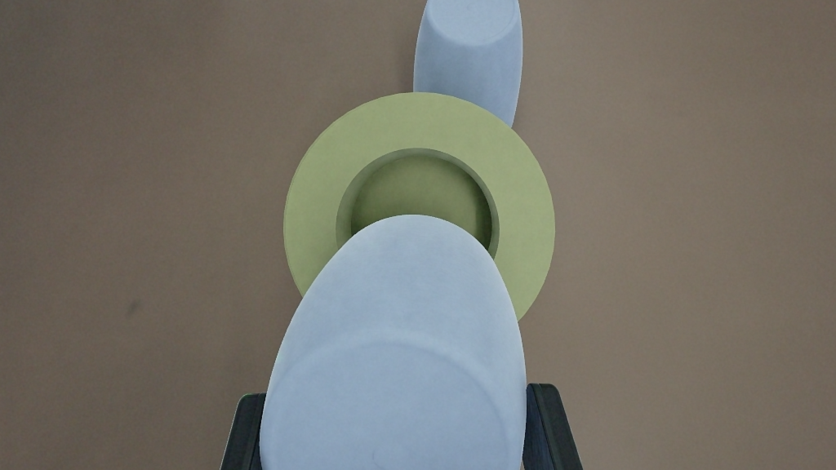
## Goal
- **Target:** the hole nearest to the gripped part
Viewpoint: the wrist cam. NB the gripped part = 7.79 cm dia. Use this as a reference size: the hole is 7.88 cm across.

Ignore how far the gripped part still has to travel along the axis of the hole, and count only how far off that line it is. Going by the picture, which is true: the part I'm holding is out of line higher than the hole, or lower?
lower
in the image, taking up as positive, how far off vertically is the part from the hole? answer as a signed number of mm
-30.4 mm
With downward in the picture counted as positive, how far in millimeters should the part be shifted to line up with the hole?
-30.4 mm
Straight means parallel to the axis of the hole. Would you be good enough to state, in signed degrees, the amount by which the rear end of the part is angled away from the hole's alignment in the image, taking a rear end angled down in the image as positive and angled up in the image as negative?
+4.0°
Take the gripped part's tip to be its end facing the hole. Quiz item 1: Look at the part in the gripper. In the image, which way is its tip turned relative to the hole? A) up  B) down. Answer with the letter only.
A
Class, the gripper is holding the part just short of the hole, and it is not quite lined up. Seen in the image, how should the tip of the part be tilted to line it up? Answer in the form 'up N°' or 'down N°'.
down 4.0°
